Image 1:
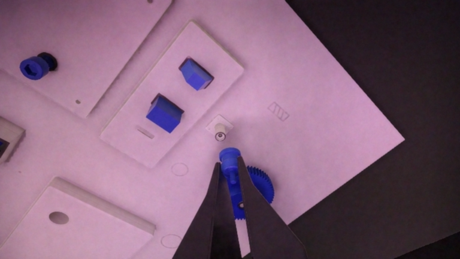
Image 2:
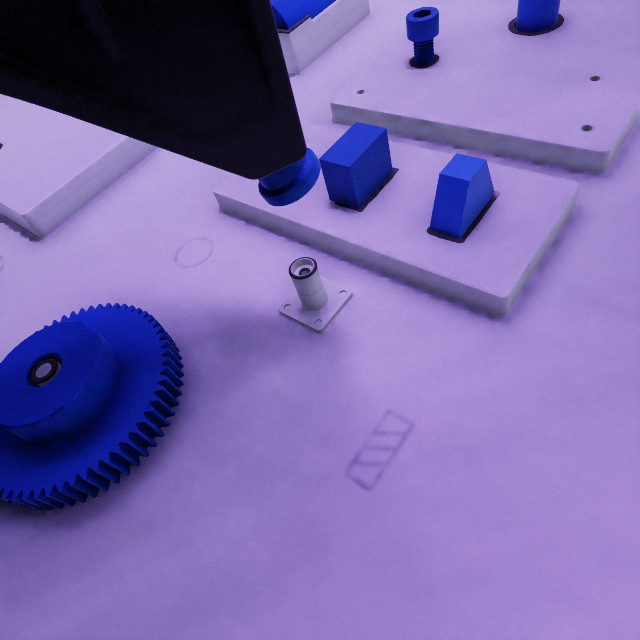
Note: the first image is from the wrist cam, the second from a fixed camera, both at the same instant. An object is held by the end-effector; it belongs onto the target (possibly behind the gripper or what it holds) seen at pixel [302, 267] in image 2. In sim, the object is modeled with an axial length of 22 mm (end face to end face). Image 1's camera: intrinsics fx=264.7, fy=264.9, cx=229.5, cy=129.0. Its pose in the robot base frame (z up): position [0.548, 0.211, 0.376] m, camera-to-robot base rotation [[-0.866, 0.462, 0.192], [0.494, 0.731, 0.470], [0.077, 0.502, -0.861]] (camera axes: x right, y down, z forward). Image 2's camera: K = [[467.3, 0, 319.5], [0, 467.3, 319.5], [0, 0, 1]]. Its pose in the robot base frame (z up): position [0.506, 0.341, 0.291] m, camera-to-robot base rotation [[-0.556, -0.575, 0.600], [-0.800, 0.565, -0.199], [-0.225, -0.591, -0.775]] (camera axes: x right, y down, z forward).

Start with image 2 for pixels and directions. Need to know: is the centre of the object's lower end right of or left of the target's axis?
Right

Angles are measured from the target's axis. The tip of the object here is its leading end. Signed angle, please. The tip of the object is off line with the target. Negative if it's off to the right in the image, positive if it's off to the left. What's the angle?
-17°

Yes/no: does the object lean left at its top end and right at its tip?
yes

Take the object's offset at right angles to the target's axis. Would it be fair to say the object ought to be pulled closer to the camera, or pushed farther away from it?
pushed
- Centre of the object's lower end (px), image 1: (229, 153)
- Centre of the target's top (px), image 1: (220, 137)
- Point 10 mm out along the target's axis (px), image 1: (221, 144)
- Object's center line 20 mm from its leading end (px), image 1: (233, 179)
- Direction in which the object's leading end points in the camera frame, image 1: [-0.11, -0.73, 0.67]
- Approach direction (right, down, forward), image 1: [-0.08, -0.50, 0.86]
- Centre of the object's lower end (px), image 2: (293, 181)
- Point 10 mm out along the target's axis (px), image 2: (292, 241)
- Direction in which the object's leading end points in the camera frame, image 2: [0.49, 0.48, 0.73]
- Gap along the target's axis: 31 mm
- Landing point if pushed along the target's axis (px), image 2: (323, 275)
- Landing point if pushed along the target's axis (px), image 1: (226, 130)

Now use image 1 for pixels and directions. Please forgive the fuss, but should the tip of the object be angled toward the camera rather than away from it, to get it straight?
No
